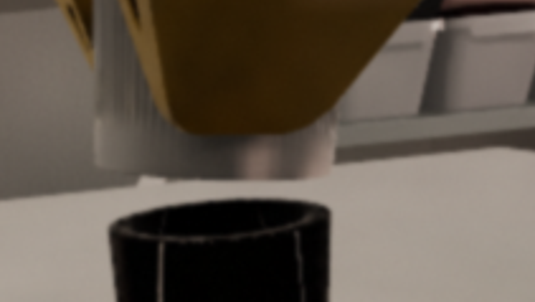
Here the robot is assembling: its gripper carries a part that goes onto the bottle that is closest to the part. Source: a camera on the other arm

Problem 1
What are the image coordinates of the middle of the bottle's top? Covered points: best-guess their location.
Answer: (217, 217)
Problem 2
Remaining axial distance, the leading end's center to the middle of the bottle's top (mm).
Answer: 3.6 mm
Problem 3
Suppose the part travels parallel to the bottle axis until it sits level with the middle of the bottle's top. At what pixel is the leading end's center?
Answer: (214, 200)
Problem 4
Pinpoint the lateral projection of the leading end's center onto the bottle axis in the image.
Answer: (216, 181)
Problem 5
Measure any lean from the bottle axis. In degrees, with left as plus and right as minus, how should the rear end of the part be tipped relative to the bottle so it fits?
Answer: +6°
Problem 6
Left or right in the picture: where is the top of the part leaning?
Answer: Right
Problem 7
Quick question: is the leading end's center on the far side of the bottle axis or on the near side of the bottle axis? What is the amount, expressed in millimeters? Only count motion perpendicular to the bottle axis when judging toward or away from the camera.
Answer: Far side, 11.3 mm
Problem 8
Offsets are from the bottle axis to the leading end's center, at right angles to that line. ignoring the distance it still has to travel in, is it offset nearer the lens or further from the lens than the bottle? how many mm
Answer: further from the lens, 11.3 mm
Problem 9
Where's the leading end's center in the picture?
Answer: (212, 168)
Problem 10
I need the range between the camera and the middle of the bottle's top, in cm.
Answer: 7.6 cm
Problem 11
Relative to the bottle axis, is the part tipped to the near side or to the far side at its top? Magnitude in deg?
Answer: Far side, 2°
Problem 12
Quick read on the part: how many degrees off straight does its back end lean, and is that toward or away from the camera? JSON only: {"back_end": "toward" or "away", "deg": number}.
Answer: {"back_end": "away", "deg": 2}
